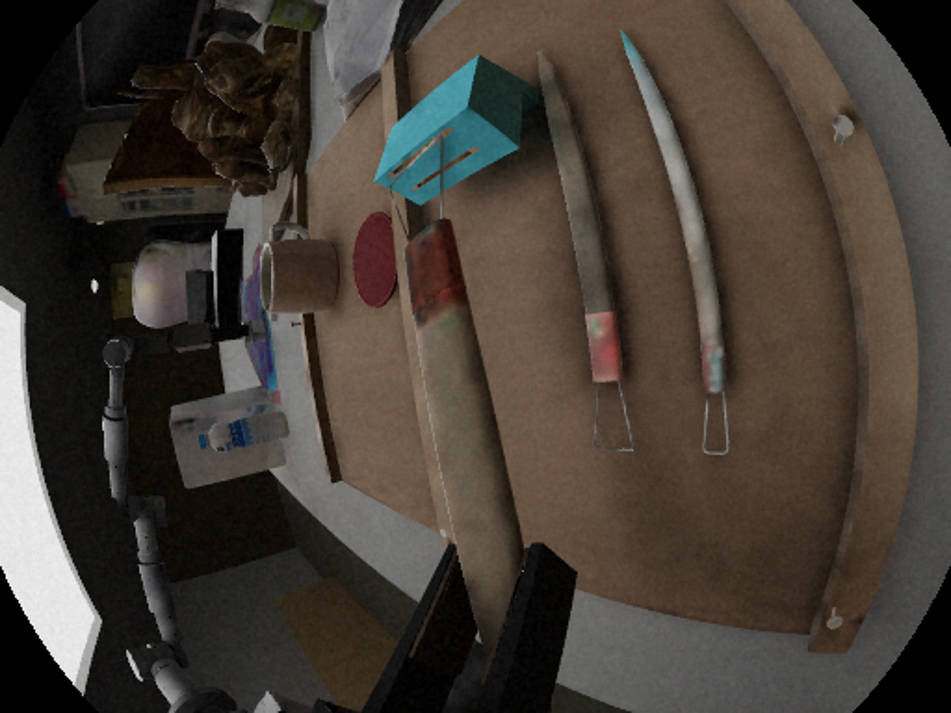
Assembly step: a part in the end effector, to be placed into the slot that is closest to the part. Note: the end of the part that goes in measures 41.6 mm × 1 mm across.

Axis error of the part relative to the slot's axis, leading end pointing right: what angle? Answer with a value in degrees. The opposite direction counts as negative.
-16

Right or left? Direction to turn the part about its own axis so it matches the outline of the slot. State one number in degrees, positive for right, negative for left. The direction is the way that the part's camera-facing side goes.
-2

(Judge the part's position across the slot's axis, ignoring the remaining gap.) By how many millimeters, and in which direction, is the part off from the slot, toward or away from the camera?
3.2 mm toward the camera

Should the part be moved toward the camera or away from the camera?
away from the camera

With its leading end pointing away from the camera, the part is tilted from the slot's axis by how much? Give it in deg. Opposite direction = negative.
11

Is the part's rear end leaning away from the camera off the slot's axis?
No
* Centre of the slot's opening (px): [416, 154]
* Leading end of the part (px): [413, 160]
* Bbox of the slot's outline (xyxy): [393, 134, 444, 173]
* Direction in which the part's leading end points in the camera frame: [-0.21, -0.94, 0.27]
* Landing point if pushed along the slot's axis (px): [416, 150]
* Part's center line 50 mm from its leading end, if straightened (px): [391, 247]
